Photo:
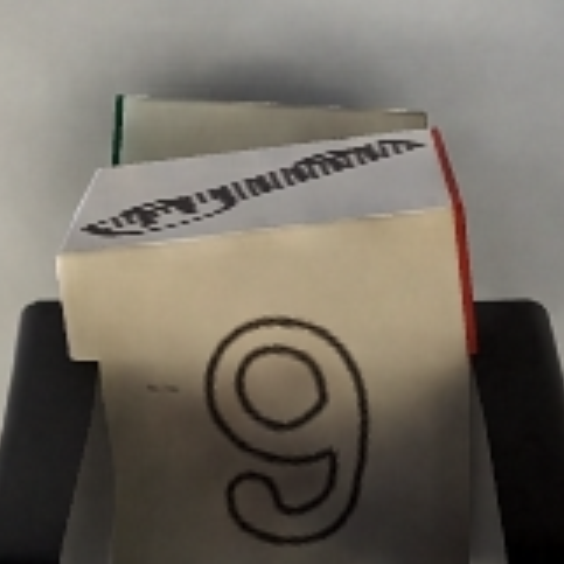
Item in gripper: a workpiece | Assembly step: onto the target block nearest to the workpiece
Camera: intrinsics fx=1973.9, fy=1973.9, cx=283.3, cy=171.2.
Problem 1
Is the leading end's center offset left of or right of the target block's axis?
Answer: Right
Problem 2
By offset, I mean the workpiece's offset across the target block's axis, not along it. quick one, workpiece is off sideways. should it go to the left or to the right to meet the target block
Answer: to the left
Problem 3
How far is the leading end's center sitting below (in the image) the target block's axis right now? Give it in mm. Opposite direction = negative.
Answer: +4
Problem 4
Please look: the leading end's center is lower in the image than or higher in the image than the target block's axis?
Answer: Lower
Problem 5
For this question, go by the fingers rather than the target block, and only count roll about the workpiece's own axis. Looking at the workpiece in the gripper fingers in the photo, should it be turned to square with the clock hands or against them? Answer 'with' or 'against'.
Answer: with
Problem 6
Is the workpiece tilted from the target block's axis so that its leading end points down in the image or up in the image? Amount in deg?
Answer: 11 degrees up
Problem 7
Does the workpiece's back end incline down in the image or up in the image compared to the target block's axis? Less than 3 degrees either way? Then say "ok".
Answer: Down
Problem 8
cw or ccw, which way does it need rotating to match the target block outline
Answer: cw
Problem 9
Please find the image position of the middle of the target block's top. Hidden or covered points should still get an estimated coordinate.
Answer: (262, 251)
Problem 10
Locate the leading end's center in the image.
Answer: (284, 303)
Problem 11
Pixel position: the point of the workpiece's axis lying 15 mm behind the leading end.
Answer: (284, 353)
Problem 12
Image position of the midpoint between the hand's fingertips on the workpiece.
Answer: (284, 395)
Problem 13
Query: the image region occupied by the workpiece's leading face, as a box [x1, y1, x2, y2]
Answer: [92, 125, 471, 473]
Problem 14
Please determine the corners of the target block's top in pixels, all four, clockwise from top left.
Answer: (114, 92), (429, 111), (410, 410), (96, 390)
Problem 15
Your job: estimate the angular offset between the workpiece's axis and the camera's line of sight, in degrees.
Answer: 16
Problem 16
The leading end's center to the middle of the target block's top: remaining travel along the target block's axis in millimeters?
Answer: Hard to tell from nearly end-on: about 5 to 26 mm. A look from the side would settle it.
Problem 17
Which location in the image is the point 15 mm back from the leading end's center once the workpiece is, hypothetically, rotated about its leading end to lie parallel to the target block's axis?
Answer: (280, 318)
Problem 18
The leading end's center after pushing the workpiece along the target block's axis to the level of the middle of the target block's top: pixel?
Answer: (290, 286)
